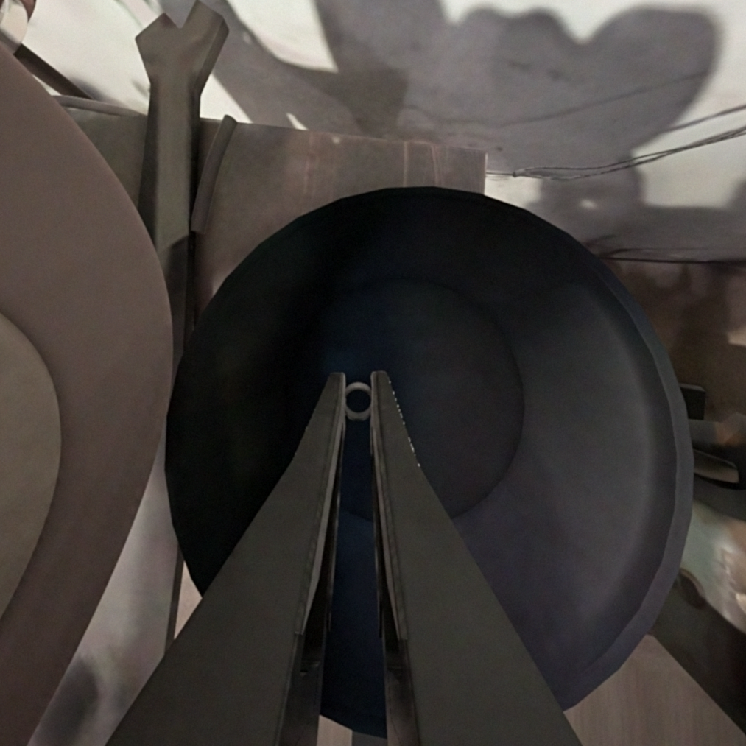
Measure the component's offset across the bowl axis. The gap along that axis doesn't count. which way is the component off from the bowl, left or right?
left
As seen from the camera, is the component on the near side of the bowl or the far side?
near
